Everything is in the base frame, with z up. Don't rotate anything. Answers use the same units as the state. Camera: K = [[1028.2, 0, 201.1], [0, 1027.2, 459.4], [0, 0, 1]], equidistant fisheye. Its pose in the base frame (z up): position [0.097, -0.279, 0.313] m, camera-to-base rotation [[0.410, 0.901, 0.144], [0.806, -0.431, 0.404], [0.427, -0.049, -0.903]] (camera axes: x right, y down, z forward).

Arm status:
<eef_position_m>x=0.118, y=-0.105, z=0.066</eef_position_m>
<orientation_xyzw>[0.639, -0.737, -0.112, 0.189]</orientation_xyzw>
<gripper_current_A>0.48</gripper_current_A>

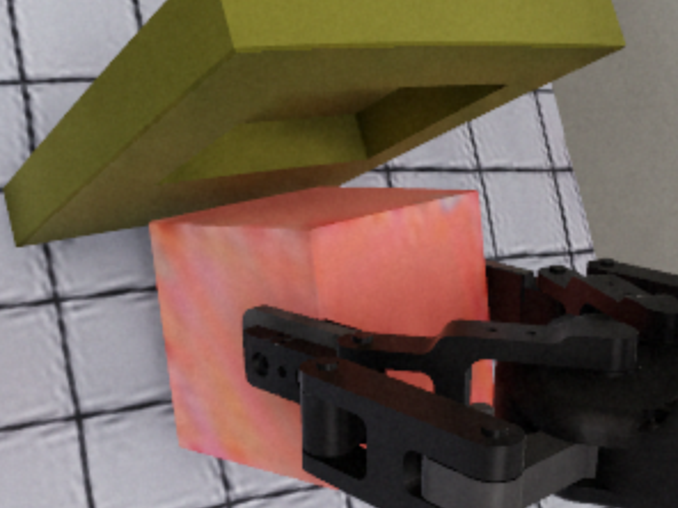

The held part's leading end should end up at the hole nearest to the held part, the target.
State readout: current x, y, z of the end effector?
x=0.118, y=-0.105, z=0.066
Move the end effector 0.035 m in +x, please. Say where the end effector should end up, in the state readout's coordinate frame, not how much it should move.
x=0.153, y=-0.105, z=0.066
